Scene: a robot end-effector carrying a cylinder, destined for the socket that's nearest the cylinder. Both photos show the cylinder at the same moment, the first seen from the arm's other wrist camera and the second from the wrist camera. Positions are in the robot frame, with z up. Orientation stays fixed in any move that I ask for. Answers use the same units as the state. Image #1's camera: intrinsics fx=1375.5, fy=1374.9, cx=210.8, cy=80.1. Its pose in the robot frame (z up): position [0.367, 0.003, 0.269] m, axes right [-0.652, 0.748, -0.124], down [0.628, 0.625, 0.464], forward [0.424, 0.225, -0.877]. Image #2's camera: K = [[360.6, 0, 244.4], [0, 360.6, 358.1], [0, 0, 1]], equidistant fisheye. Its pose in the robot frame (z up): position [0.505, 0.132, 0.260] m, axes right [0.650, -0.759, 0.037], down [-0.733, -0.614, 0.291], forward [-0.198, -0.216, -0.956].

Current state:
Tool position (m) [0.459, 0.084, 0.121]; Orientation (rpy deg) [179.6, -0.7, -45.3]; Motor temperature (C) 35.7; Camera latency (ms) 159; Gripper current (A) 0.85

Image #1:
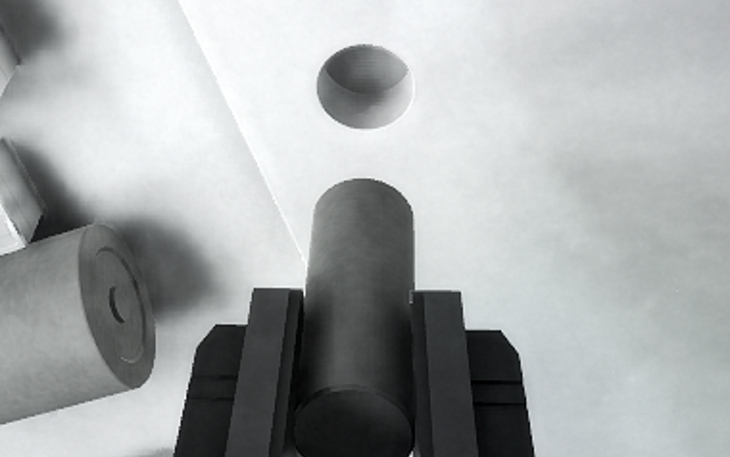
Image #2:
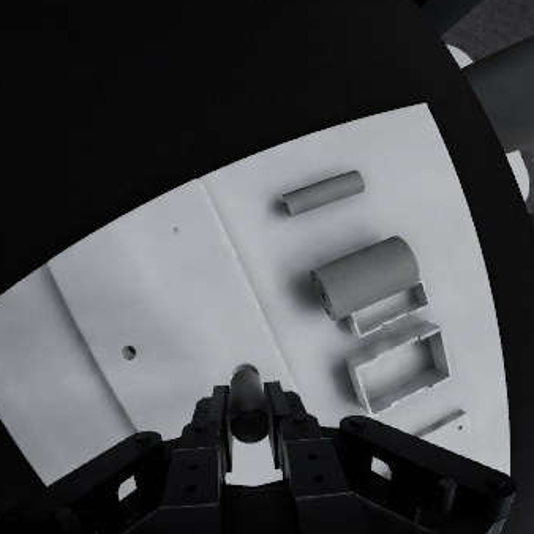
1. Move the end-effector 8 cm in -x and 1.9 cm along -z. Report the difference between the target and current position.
[-0.080, 0.000, -0.019]

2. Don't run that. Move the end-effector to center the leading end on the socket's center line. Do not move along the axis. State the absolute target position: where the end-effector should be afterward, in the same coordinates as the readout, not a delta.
[0.454, 0.079, 0.121]
